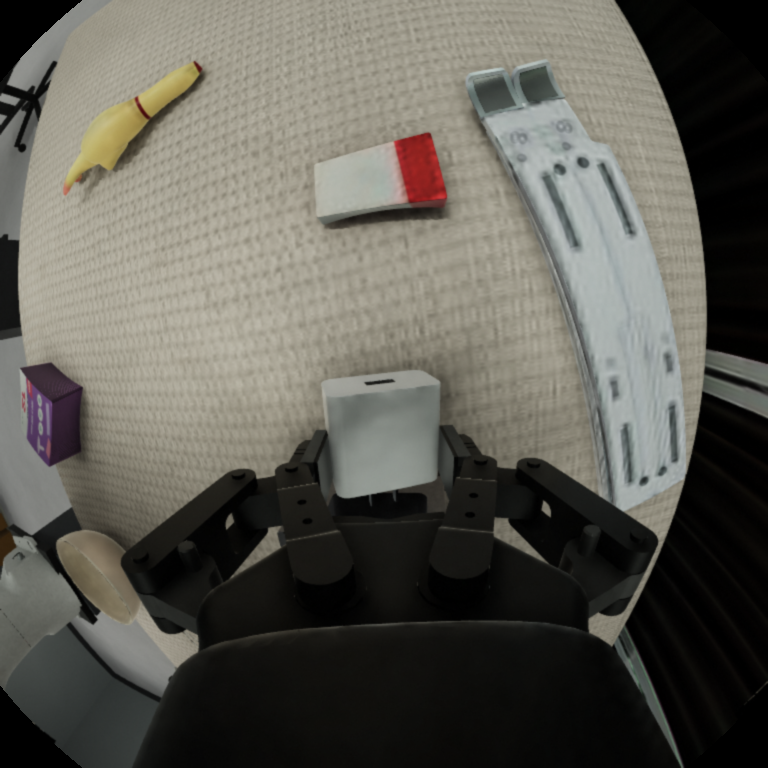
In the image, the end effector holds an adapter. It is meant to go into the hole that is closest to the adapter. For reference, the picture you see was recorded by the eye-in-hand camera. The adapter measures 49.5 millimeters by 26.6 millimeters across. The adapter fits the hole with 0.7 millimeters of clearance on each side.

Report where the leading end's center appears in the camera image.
(383, 502)

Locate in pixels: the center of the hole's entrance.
(377, 506)

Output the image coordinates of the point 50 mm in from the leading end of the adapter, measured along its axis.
(380, 413)

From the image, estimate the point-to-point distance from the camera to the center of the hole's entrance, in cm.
17.5 cm

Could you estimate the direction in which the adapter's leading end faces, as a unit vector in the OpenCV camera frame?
[0.03, 0.96, 0.29]

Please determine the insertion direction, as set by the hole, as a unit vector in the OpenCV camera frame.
[0.04, 0.97, 0.23]

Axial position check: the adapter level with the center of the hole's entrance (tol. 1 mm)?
Yes

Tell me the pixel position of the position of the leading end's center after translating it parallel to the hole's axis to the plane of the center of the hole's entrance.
(384, 503)

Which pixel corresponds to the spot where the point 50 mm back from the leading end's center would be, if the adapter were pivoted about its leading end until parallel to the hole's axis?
(379, 411)

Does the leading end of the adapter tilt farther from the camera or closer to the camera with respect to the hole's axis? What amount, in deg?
Farther, 4°

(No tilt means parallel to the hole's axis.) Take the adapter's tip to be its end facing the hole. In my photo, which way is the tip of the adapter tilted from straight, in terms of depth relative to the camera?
Away from the camera

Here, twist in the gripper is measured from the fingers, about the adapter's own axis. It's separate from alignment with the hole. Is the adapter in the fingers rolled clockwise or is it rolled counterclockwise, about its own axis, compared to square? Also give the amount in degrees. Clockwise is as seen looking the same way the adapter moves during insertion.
Counterclockwise, 15°

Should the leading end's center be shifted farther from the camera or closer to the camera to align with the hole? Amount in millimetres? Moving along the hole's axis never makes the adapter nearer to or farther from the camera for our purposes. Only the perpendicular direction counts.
Closer, 2.3 mm

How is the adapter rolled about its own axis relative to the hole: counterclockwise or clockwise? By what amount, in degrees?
Counterclockwise, 22°

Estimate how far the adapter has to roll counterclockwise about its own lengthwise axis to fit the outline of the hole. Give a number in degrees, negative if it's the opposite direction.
-22

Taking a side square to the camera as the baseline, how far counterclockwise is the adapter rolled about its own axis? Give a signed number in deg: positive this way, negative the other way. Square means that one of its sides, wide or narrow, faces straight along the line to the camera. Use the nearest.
15
